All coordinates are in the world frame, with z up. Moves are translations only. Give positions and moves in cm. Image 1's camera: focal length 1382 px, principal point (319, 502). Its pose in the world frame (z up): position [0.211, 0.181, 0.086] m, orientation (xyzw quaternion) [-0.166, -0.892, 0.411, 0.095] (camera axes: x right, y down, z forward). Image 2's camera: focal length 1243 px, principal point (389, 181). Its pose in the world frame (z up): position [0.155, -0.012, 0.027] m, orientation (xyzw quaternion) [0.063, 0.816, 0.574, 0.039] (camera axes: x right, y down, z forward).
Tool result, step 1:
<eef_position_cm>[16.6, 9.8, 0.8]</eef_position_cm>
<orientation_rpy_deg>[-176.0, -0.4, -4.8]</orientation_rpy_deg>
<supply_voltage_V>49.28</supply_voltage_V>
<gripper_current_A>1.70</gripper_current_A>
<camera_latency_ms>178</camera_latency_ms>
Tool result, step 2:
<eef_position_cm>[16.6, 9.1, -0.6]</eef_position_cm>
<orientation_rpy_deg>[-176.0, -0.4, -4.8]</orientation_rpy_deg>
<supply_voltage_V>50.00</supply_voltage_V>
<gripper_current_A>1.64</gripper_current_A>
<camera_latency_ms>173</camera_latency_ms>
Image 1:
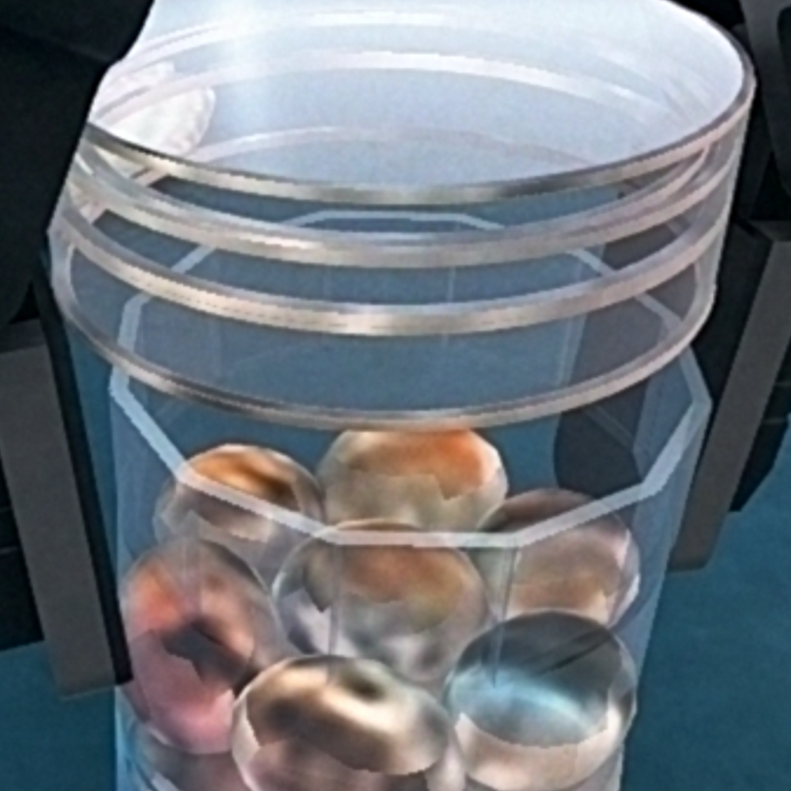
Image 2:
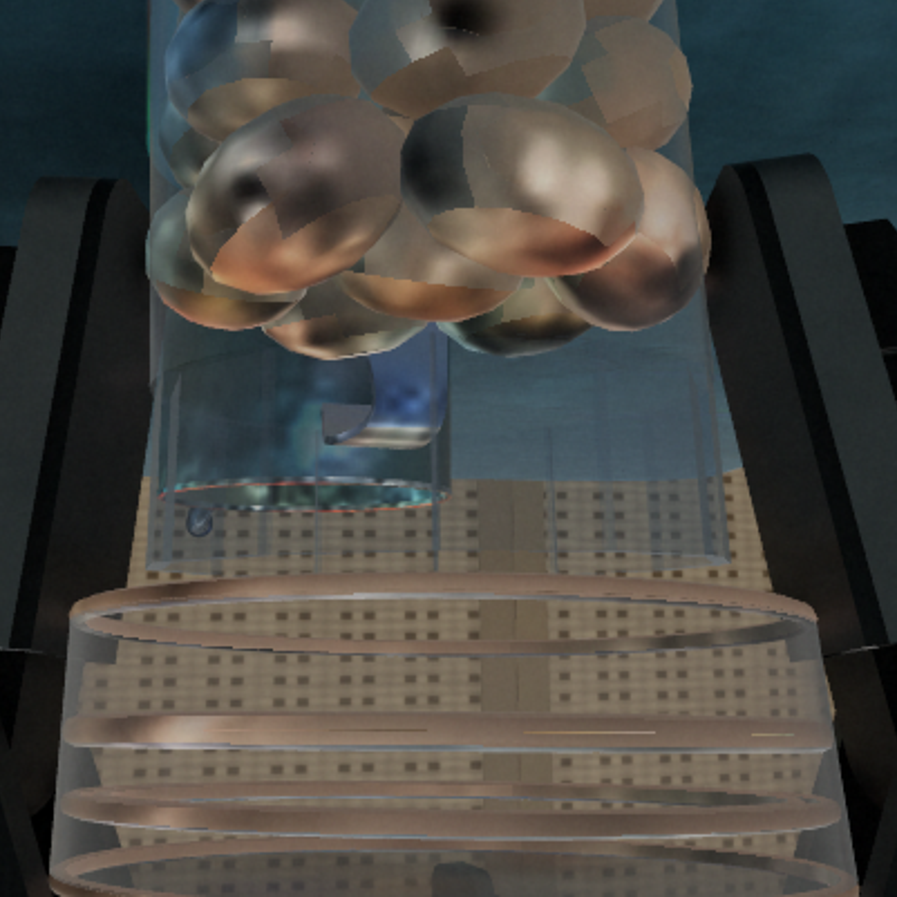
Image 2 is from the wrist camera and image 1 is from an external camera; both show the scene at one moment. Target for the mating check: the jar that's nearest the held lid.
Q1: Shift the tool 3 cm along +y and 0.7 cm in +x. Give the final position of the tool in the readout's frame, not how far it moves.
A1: [17.3, 12.1, -0.6]
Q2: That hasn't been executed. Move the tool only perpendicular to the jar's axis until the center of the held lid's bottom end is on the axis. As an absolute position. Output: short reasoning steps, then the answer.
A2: Now at [16.6, 9.1, -0.6]
Move by [0.1, 0.9, 0.0]
x: 16.6 + 0.1 = 16.7
y: 9.1 + 0.9 = 10.0
z: -0.6 + 0.0 = -0.6
=> [16.7, 10.0, -0.6]
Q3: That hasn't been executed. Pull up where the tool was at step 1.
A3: [16.6, 9.8, 0.8]
